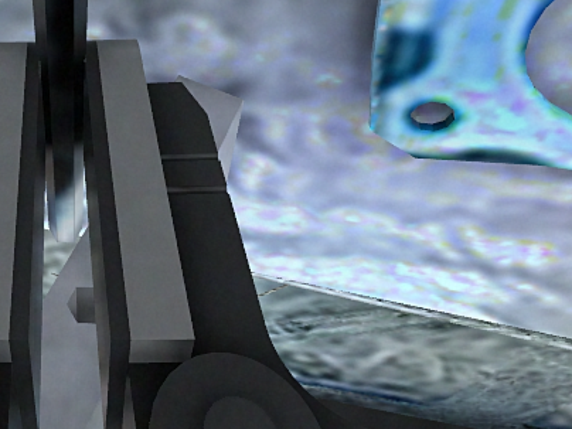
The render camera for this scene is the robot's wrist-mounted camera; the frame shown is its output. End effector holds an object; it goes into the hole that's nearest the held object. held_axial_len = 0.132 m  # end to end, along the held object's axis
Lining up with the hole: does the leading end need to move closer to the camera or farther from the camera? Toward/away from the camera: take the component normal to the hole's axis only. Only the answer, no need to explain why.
closer

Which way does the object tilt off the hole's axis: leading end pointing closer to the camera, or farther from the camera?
farther

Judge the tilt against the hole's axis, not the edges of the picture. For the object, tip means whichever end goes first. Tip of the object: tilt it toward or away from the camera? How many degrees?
Toward, 10°

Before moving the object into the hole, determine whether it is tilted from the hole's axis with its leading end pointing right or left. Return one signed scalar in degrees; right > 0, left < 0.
-1

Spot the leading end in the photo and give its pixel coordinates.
[65, 227]

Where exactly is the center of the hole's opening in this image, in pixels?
[87, 304]

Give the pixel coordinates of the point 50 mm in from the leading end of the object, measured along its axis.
[61, 68]

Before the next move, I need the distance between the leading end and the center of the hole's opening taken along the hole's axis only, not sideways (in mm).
12.9 mm

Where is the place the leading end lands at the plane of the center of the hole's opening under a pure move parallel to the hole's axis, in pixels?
[67, 265]
